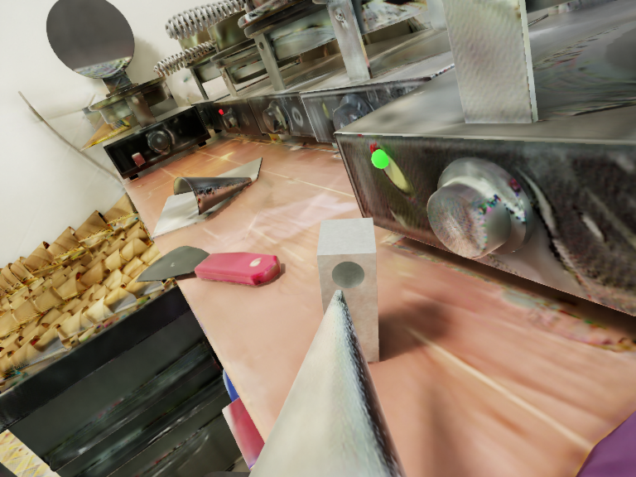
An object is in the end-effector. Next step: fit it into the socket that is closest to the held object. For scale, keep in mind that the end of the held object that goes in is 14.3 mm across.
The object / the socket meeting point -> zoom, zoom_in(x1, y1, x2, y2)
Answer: zoom_in(230, 220, 390, 380)
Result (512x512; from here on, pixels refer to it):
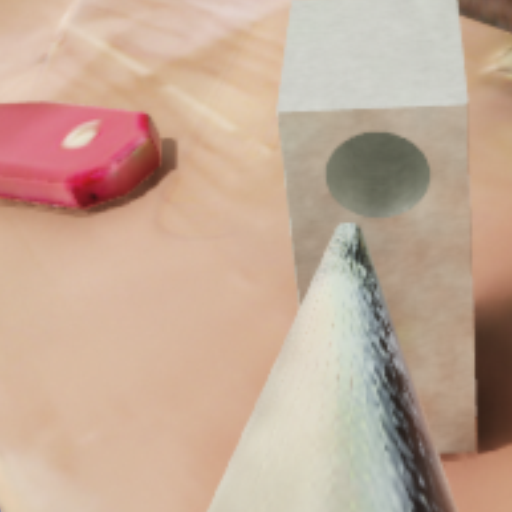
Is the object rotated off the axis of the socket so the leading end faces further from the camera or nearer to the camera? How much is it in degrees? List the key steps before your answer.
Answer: If it were straight, the object would be seen about 37° from end-on
It's seen about 36° from end-on
Its back end leans 37 - 36 = 1° nearer to the camera, so its leading end points further from the camera
So: 1 deg further
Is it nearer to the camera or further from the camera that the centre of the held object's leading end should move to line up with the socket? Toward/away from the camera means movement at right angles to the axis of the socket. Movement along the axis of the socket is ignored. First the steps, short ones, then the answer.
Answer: Leading end at [349, 226], socket at [377, 175]
Gap along the axis ≈ 19.0 mm
Pushed straight in, it lands at [352, 150]
Its miss has a component of 24.1 px nearer to the camera
Scale that way ≈ 5.38 px/mm
Offset = 24.1 / 5.38 = 4.5 mm
So: further
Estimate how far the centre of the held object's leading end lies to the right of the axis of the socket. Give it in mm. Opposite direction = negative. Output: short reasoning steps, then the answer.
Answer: Leading end at [349, 226], socket at [377, 175]
Gap along the axis ≈ 19.0 mm
Pushed straight in, it lands at [352, 150]
Its miss has a component of 26.1 px to the left
Scale that way ≈ 6.5 px/mm
Offset = 26.1 / 6.5 = 4.0 mm
So: -4.0
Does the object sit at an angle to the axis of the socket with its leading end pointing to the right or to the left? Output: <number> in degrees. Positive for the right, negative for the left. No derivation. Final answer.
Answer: 0
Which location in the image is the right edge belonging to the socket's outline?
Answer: [430, 177]
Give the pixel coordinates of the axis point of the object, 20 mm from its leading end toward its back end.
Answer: [344, 319]
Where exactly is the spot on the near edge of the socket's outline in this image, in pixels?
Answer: [379, 131]
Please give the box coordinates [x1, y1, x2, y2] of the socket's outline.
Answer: [325, 131, 430, 217]
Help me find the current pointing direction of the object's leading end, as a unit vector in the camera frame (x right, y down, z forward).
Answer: [0.07, -0.48, 0.88]
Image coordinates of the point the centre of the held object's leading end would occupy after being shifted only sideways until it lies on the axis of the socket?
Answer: [377, 252]
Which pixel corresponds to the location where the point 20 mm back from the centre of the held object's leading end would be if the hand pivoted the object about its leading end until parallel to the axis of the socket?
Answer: [345, 321]
